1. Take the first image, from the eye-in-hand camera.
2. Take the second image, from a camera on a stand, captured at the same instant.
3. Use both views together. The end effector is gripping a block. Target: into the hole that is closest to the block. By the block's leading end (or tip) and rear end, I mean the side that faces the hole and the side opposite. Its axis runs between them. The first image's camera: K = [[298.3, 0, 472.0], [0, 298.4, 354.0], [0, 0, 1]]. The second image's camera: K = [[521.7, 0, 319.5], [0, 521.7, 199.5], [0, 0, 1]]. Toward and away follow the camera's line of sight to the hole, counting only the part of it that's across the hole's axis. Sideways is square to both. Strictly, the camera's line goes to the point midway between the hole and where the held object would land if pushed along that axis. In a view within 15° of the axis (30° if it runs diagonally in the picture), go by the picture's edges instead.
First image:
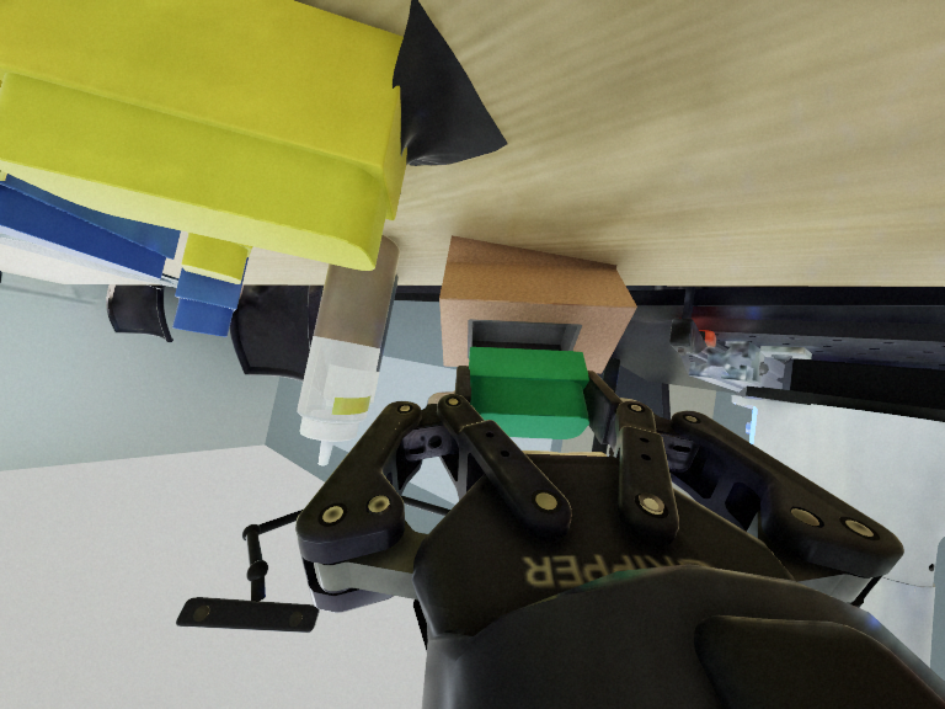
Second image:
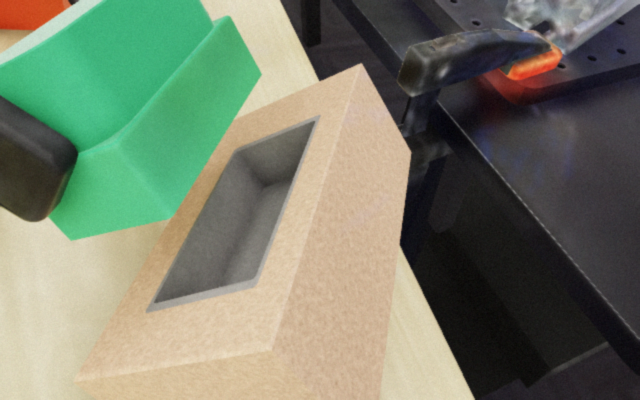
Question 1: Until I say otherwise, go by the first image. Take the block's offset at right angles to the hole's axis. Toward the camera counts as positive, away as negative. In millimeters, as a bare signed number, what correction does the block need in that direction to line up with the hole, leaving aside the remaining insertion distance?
-4.2

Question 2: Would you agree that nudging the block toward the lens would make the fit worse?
Yes

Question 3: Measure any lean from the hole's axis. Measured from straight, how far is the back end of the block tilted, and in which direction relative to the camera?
6°, away from the camera

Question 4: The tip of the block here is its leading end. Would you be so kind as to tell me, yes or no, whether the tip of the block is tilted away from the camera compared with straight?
No

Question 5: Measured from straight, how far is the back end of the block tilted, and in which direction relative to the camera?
6°, away from the camera

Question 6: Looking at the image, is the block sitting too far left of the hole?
Yes

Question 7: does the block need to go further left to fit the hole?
no
